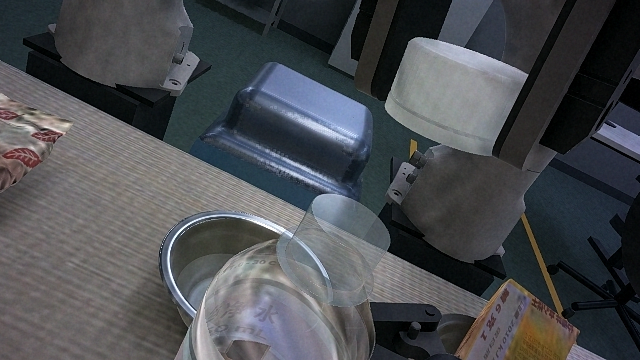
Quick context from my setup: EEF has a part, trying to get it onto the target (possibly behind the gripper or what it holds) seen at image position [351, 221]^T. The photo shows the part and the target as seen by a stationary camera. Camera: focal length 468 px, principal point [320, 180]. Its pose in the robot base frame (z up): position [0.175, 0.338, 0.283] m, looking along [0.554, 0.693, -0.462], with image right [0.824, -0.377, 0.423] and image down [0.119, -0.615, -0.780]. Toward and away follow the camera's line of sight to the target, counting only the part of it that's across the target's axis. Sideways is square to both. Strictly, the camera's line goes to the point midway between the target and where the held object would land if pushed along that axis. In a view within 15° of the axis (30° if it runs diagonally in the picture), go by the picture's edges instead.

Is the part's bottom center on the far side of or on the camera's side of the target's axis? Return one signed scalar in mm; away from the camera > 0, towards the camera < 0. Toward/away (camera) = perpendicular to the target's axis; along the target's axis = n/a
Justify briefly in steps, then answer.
Bottom at [445, 125], target at [351, 221]
Gap along the axis ≈ 37.5 mm
Pushed straight on, it lands at [370, 240]
Its miss has a component of 5.1 px towards the camera
Scale that way ≈ 1.82 px/mm
Offset = 5.1 / 1.82 = 2.8 mm
Answer: -2.8
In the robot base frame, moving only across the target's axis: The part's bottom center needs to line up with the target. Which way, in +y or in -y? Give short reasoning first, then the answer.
Move right ≈ -7.2 mm, along [0.68, -0.73, 0.00]
Move away from the camera ≈ 2.8 mm, along [0.73, 0.68, 0.00]
y: -7.2 × -0.73 + 2.8 × 0.68 = 7.2 mm
Answer: +y
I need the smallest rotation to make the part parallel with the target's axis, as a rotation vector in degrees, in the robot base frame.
[7, 7, 0]
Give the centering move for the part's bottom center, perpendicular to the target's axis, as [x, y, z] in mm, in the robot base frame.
[-2.8, 7.2, 0.0]
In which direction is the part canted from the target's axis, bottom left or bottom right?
Right
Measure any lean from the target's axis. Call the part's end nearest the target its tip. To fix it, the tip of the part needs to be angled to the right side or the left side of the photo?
It needs to be angled to the left side.
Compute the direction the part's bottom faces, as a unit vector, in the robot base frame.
[0.11, -0.11, -0.99]
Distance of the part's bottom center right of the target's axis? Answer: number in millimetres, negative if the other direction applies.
7.2
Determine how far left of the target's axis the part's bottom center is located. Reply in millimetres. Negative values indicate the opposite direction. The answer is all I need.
-7.2
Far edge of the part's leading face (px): [452, 112]
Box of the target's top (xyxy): [311, 193, 391, 254]
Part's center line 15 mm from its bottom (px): [472, 64]
